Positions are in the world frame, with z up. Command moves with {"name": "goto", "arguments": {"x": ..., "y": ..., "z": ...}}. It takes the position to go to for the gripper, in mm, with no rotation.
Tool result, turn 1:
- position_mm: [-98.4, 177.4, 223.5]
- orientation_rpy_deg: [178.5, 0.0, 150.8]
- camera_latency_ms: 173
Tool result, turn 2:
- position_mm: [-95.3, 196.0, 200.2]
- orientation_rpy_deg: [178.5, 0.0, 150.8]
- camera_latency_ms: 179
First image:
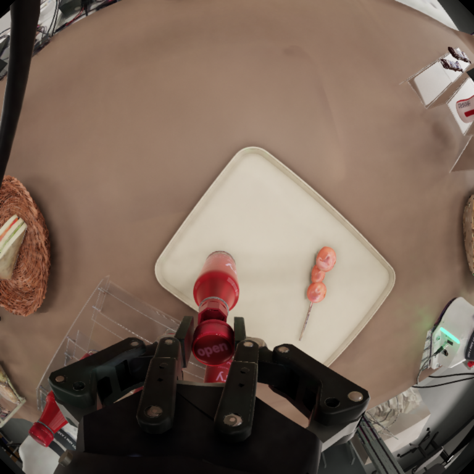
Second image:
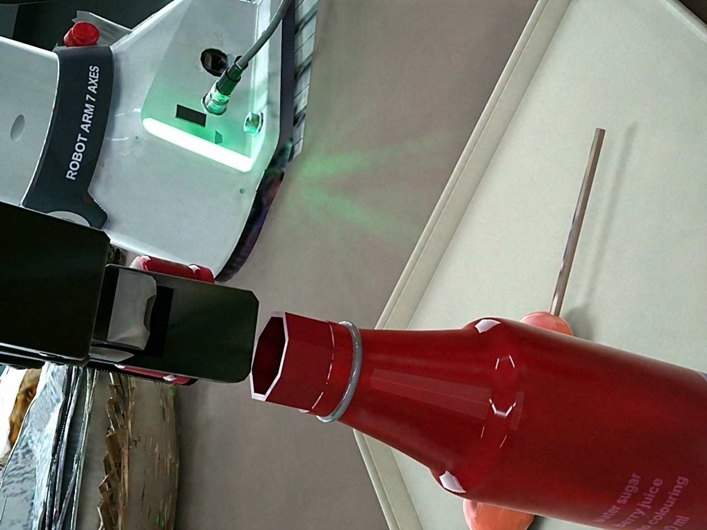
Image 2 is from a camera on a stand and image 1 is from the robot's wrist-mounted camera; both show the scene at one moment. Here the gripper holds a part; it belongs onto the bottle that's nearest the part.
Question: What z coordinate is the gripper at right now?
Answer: 200.2 mm
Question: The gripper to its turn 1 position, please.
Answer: {"name": "goto", "arguments": {"x": -98.4, "y": 177.4, "z": 223.5}}
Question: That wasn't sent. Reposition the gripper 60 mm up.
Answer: {"name": "goto", "arguments": {"x": -95.3, "y": 196.0, "z": 260.2}}
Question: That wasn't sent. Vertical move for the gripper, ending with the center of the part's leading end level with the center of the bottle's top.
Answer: {"name": "goto", "arguments": {"x": -95.3, "y": 196.0, "z": 180.5}}
